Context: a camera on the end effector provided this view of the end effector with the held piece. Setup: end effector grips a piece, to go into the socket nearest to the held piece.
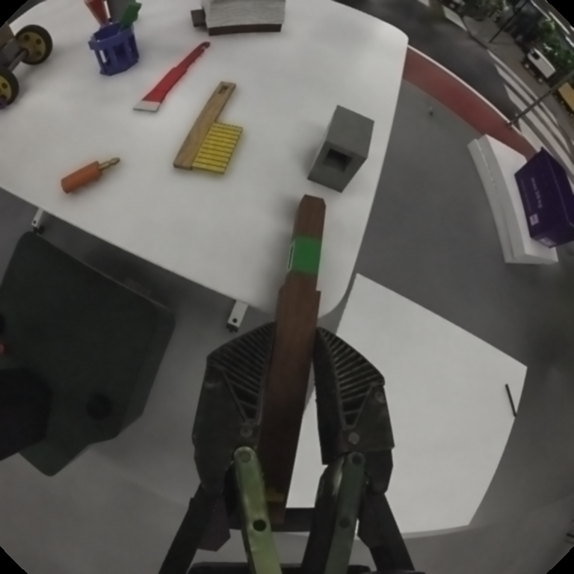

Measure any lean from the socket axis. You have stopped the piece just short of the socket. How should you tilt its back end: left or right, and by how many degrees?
Left, 8.7°
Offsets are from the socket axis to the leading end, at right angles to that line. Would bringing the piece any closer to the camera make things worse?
No
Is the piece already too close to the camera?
No
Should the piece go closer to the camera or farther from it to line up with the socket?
Closer
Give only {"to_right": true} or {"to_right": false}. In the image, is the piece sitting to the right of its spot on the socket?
{"to_right": false}
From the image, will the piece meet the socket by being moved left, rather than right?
No
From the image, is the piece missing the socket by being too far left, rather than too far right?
Yes
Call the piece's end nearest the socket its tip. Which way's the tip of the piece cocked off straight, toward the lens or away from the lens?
Toward
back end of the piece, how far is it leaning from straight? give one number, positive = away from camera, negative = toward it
+1.6°
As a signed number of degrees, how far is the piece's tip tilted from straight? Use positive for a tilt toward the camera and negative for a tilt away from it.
+1.6°
